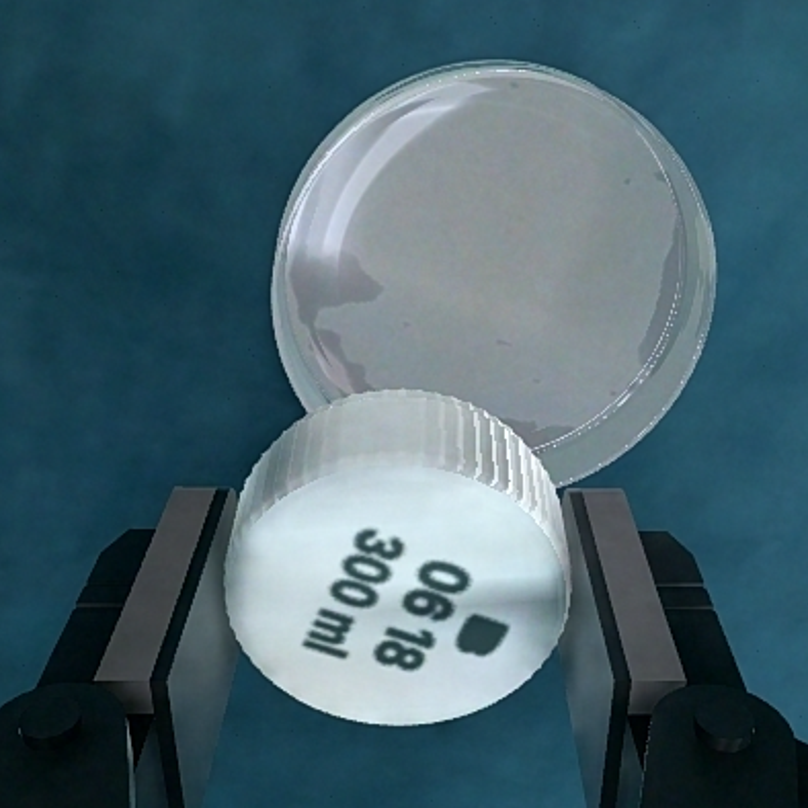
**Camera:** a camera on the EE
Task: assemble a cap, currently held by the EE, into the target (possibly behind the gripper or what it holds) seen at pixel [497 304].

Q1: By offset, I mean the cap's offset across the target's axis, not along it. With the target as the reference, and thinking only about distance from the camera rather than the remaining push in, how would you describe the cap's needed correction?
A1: Closer to the camera

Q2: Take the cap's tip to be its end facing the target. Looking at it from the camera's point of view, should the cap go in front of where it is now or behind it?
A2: front

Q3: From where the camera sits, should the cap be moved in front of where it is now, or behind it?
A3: in front

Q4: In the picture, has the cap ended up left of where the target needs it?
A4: Yes

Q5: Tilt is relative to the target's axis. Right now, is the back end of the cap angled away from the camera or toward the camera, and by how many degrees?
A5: Away from the camera, 5.5 degrees

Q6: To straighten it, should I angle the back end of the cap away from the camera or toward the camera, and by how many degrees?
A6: Toward the camera, 5.5 degrees

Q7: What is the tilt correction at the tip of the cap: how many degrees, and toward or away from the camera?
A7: 5.5° away from the camera

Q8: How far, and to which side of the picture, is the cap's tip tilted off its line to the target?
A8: 6.3° to the right

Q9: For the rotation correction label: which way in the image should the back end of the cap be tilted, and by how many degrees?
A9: Right, 6.3°

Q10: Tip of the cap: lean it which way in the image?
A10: Left
